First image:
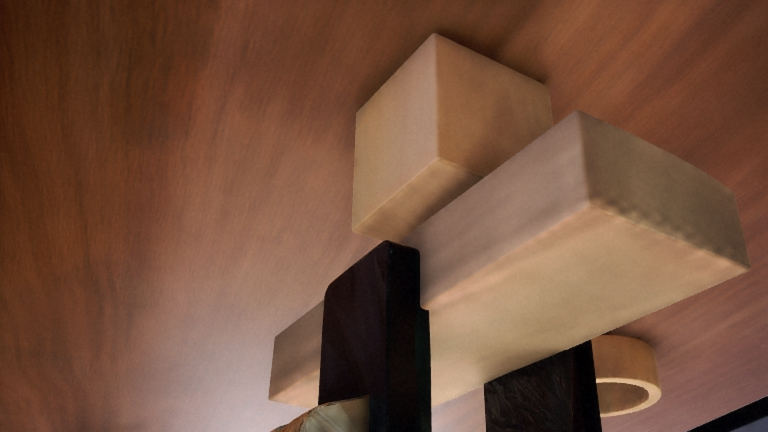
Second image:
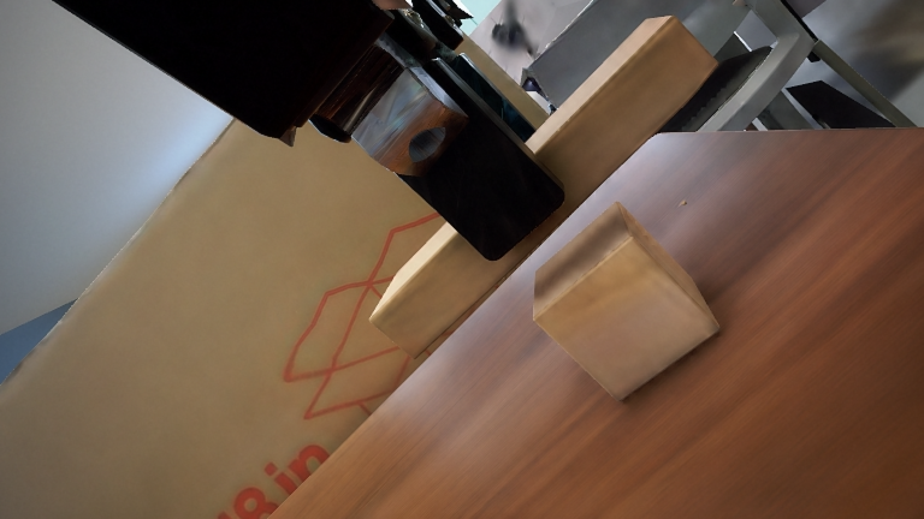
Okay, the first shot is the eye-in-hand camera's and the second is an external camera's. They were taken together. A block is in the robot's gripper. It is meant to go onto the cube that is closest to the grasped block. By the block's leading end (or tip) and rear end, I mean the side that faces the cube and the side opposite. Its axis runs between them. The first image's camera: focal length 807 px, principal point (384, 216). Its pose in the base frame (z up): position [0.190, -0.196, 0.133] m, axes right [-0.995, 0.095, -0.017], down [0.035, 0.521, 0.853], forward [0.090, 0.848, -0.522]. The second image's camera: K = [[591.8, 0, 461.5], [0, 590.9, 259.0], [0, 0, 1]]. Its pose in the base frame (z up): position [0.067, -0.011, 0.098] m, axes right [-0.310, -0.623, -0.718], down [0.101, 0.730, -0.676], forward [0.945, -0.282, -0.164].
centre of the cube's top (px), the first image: (454, 221)
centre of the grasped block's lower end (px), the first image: (459, 269)
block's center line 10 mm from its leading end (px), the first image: (461, 322)
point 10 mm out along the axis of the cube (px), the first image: (456, 269)
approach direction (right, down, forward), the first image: [0.02, -0.85, 0.52]
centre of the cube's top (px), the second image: (576, 256)
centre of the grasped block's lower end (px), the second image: (550, 214)
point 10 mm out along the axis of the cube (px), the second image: (547, 227)
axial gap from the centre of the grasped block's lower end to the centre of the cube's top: 11.4 mm
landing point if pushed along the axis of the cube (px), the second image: (584, 247)
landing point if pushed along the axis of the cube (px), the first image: (457, 213)
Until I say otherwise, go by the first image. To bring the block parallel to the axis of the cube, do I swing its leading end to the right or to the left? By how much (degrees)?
left, 1°
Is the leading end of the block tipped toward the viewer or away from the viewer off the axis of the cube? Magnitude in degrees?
toward, 1°
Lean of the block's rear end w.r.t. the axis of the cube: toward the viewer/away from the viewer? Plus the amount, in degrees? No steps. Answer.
away, 1°
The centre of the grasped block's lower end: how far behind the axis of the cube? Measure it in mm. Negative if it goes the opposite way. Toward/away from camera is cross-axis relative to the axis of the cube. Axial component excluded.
-2.5
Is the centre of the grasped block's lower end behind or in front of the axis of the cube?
in front
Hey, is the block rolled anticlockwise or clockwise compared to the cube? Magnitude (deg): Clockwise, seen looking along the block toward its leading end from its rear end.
anticlockwise, 1°
